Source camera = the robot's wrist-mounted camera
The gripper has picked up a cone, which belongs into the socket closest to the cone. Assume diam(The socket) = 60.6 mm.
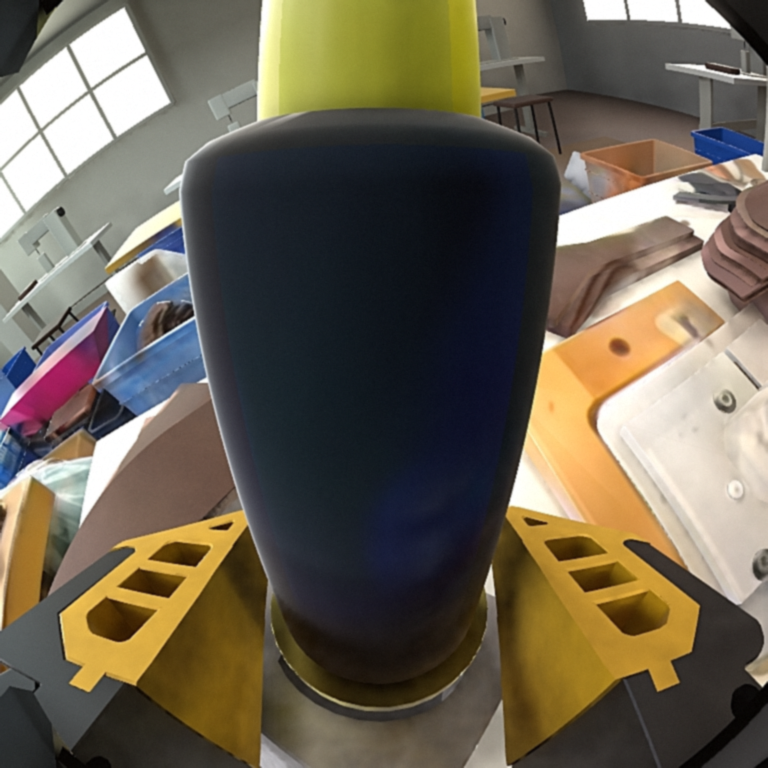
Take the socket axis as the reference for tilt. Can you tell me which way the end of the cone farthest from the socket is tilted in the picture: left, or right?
Left

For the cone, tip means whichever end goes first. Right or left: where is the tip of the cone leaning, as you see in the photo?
right

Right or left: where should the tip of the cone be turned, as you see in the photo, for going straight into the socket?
left

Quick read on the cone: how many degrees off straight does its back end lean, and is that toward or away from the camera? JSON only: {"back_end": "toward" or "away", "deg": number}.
{"back_end": "toward", "deg": 20}

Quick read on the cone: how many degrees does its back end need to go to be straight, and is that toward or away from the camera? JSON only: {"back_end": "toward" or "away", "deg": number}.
{"back_end": "away", "deg": 20}

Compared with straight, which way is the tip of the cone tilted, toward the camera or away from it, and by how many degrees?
Away from the camera, 20°
